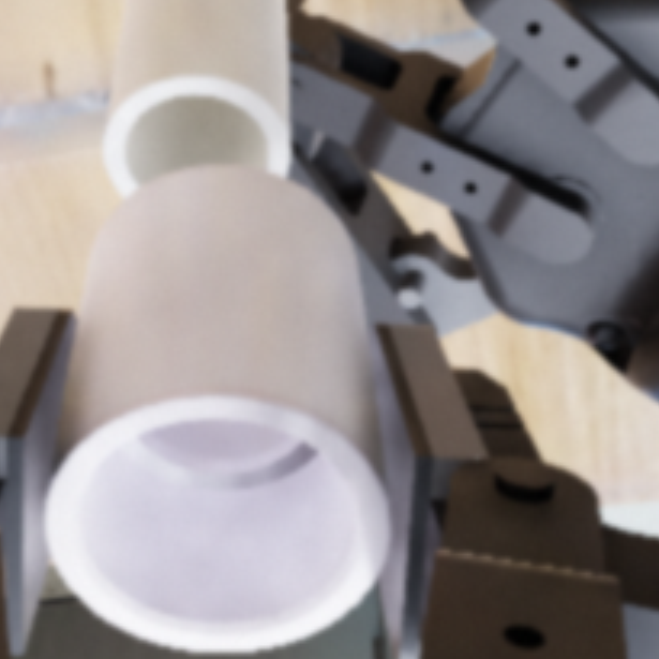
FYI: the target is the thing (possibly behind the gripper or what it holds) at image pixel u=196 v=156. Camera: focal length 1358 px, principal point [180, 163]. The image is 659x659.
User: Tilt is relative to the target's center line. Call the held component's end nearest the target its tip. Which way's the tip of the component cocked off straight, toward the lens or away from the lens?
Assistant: Away
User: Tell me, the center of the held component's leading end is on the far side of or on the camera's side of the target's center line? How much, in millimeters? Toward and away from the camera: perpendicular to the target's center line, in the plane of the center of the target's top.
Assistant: camera's side, 1.8 mm
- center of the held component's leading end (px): [222, 280]
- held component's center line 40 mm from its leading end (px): [217, 506]
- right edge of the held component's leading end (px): [357, 287]
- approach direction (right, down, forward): [0.05, -0.60, 0.79]
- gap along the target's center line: 28.0 mm
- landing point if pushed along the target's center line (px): [227, 147]
